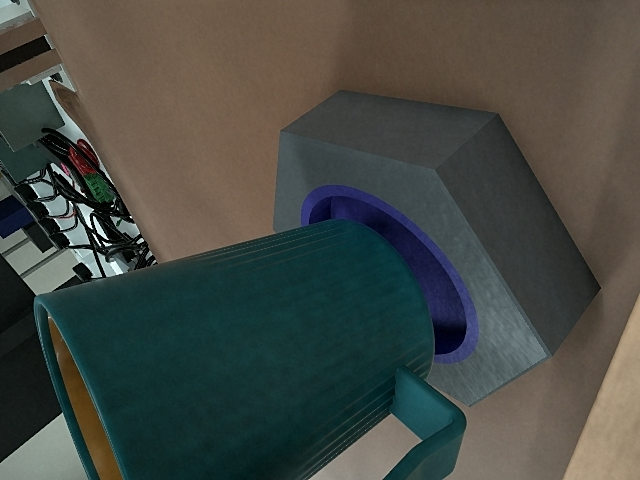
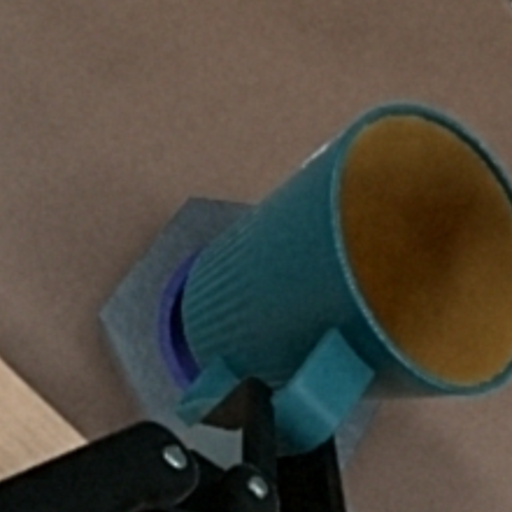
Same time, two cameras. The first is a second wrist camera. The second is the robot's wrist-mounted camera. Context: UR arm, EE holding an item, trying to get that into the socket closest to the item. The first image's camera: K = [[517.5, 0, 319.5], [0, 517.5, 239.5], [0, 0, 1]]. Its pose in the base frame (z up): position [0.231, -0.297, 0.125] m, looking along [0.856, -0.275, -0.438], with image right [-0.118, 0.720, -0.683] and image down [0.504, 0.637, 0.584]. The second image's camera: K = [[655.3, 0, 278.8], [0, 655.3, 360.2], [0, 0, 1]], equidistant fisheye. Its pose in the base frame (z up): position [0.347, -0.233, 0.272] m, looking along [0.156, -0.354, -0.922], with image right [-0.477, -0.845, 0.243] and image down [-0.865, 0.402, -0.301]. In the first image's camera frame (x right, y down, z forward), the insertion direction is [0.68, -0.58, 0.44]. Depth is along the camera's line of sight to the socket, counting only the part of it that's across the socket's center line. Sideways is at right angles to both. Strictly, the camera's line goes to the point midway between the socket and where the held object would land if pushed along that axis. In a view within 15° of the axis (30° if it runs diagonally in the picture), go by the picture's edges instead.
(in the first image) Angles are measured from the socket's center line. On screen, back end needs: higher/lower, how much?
Lower, 15°
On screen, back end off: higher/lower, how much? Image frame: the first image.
Higher, 15°
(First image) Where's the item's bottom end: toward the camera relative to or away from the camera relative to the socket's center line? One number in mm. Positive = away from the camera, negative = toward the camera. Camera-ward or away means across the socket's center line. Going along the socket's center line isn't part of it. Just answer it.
-1
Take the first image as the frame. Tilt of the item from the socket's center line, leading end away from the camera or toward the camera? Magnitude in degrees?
away, 13°
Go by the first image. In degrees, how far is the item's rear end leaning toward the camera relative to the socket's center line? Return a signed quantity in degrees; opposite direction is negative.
+13
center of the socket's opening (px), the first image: (380, 279)
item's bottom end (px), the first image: (362, 308)
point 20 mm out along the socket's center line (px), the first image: (345, 313)
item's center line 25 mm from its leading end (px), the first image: (308, 335)
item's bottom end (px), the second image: (263, 318)
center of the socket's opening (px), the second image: (262, 327)
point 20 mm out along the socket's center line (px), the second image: (274, 309)
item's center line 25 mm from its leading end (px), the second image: (300, 303)
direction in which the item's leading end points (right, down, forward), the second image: [-0.53, 0.16, 0.83]
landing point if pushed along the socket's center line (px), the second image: (255, 331)
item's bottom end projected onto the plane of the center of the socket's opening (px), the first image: (386, 284)
